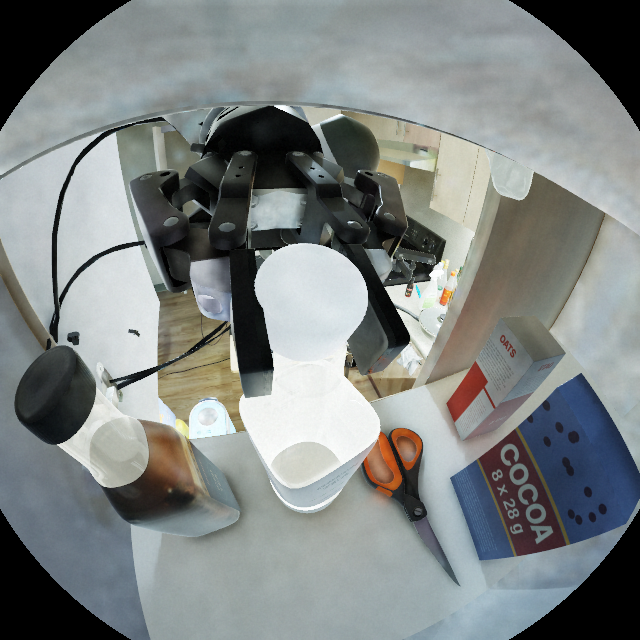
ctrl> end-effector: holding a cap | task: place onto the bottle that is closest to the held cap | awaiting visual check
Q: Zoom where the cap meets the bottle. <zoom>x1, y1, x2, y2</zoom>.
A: <zoom>200, 210, 400, 410</zoom>
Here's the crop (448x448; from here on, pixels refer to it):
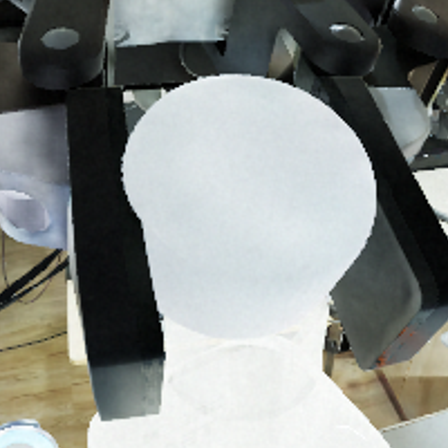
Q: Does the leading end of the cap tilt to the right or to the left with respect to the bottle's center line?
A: left
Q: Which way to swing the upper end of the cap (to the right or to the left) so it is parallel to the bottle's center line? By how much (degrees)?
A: left, 10 degrees
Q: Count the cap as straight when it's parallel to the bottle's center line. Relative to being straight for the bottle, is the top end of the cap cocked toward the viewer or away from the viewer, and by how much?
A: Toward the viewer, 21°
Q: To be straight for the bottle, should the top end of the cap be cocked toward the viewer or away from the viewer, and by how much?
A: Away from the viewer, 21°
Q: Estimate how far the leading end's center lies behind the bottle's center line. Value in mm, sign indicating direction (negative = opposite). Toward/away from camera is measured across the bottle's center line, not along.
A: 2.4
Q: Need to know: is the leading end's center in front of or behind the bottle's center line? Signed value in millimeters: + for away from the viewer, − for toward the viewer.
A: 2.4
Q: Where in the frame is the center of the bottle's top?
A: (243, 295)
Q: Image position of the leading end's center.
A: (231, 236)
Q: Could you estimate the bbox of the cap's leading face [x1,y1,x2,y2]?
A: [121, 148, 335, 341]
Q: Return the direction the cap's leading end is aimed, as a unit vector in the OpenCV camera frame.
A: [-0.22, 0.47, 0.86]
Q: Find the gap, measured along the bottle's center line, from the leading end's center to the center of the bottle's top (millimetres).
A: 9.1 mm
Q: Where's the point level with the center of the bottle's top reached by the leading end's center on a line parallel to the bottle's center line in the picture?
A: (232, 283)
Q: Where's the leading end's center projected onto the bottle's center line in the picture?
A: (243, 247)
